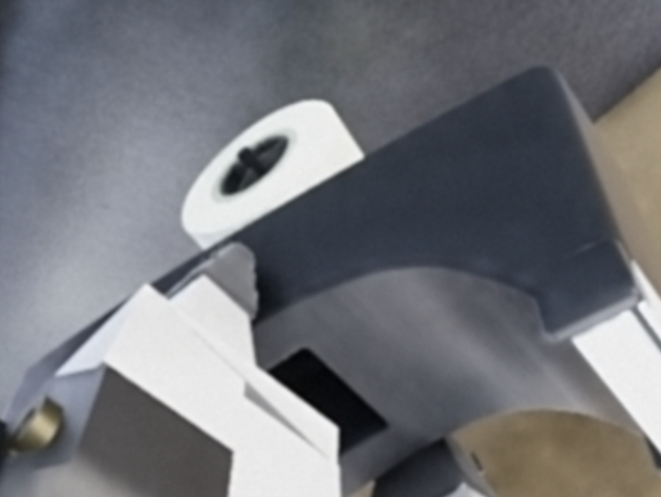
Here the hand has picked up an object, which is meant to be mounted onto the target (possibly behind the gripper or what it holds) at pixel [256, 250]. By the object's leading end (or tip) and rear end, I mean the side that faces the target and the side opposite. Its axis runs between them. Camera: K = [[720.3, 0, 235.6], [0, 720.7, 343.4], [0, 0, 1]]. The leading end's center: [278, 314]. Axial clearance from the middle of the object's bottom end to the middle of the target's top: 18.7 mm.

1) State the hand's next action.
Swing the object's rear end 2.6° left and 7.0° away from the camera, pivoting on its leading end. Shift the object 9.1 mm left and 1.1 mm towards the camera. Then slide it straight on.
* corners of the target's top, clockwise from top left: [212, 235], [256, 213], [300, 265], [256, 284]
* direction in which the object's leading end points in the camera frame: [0.14, -0.67, 0.73]
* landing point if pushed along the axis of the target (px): [290, 262]
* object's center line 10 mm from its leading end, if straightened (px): [271, 345]
